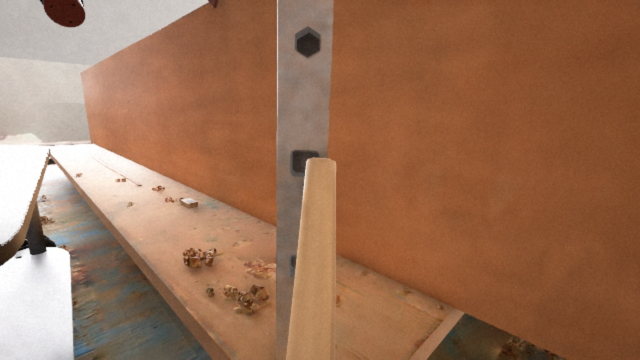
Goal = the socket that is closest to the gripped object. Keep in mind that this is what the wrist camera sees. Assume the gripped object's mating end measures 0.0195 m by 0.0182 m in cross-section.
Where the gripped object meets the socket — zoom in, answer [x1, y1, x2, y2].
[240, 120, 360, 240]
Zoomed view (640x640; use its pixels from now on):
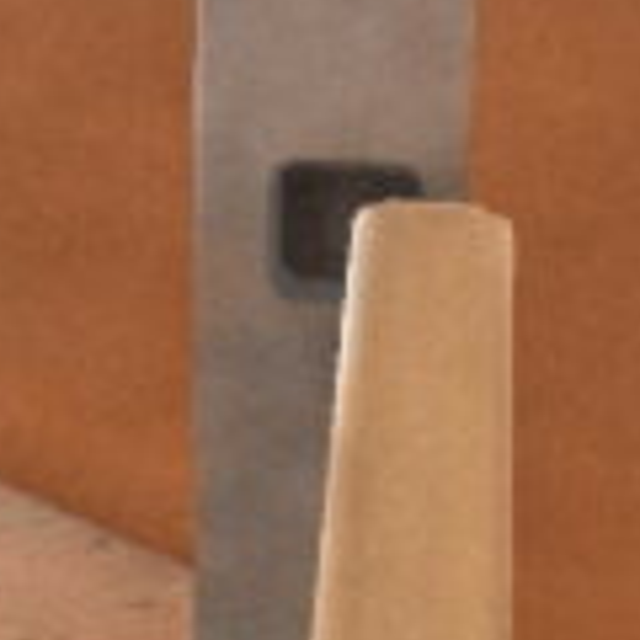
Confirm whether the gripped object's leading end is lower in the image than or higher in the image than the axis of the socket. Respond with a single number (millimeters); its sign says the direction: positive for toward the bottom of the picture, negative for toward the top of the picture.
1
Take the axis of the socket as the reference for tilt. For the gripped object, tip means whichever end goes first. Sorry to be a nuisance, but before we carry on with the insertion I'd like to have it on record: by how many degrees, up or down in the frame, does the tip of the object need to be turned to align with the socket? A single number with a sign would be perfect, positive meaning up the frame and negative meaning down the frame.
-27.8°
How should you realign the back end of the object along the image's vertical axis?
Tilt it up
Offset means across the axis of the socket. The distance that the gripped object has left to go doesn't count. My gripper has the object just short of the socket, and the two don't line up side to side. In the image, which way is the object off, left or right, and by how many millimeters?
Right, 11 mm
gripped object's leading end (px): (430, 251)
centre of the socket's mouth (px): (344, 233)
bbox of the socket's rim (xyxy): [266, 158, 424, 307]
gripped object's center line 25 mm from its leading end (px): (423, 387)
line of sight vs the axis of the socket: 10.4°
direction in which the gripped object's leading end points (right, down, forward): [0.03, -0.65, 0.76]
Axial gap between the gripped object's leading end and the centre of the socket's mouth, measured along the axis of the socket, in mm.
Unclear when looking along the axis: probably 0 to 20 mm. A look from the side would settle it.
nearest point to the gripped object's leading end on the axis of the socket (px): (339, 245)
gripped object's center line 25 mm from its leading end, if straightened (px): (427, 291)
